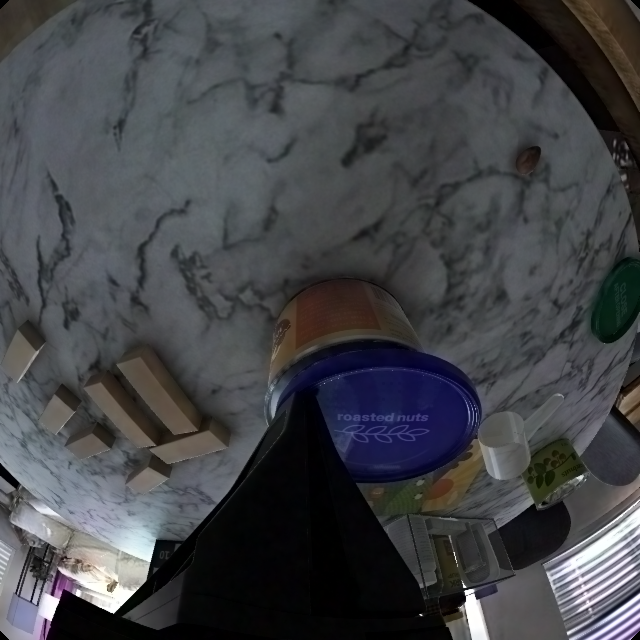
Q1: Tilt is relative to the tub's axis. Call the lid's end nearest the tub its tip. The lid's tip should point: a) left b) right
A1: a
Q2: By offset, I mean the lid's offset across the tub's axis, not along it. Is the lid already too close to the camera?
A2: Yes
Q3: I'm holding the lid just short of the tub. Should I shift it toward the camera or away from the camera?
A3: I should shift it away from the camera.
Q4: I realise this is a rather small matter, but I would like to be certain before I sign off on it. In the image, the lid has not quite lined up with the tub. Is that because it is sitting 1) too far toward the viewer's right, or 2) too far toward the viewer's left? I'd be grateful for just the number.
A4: 1
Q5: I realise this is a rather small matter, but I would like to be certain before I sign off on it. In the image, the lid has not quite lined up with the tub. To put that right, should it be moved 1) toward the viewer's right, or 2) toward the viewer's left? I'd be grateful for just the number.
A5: 2
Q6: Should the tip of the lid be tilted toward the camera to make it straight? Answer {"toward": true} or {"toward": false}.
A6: {"toward": false}
